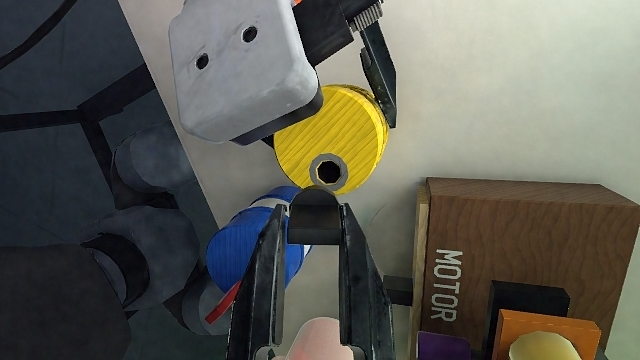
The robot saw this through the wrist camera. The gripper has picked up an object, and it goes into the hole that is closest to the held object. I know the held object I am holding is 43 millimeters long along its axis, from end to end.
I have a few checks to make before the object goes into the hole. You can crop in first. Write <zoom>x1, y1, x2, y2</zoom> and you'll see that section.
<zoom>250, 130, 380, 260</zoom>
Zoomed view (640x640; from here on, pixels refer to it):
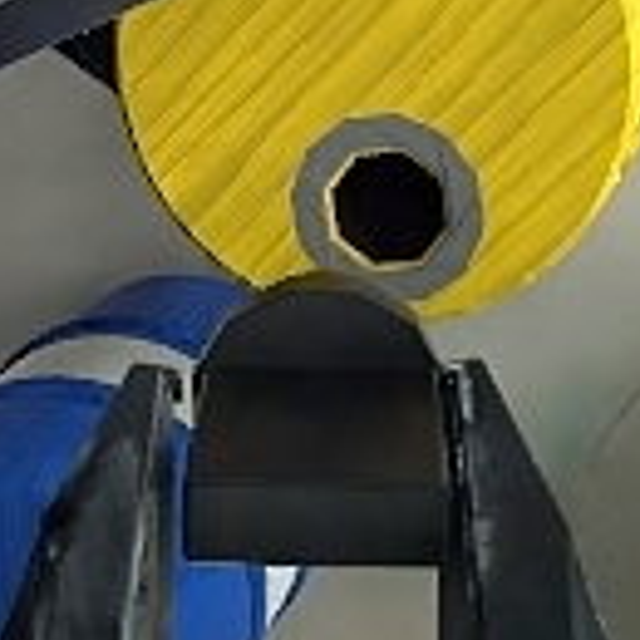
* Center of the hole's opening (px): (386, 210)
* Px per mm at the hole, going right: 8.6
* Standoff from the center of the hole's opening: 24 mm
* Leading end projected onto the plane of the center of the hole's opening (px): (380, 244)
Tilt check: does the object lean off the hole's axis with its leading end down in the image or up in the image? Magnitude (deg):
Up, 3°
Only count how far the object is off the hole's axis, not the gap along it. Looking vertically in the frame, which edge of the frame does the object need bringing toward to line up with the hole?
The top edge
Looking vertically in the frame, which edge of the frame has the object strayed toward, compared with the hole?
The bottom edge
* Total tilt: 14°
